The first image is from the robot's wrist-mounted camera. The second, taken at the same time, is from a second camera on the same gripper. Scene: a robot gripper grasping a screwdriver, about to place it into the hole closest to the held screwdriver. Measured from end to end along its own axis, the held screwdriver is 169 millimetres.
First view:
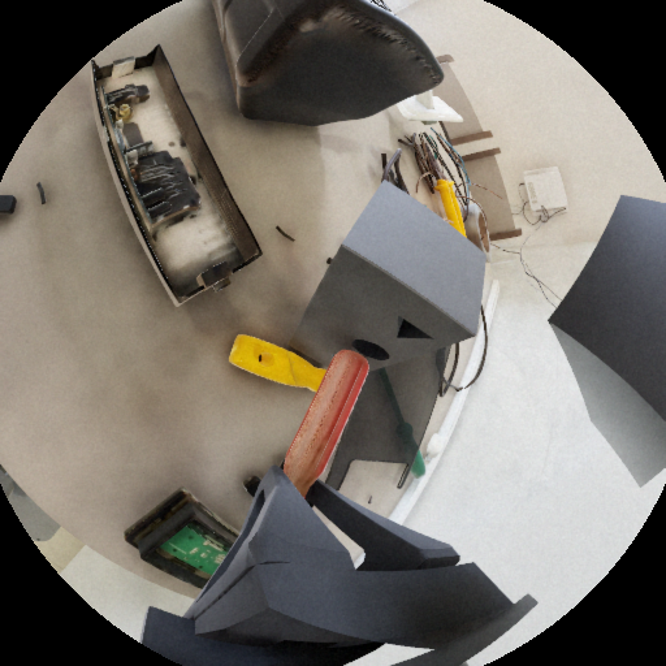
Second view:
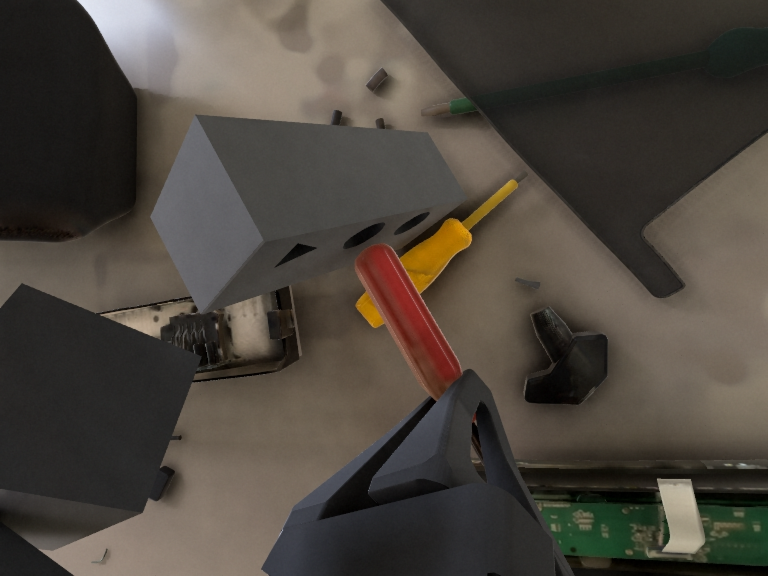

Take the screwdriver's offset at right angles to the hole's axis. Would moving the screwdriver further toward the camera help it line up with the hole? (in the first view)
Yes
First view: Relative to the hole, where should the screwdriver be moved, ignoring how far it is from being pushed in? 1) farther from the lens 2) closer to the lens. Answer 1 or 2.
2
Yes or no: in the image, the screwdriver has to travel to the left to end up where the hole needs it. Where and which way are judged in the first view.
No
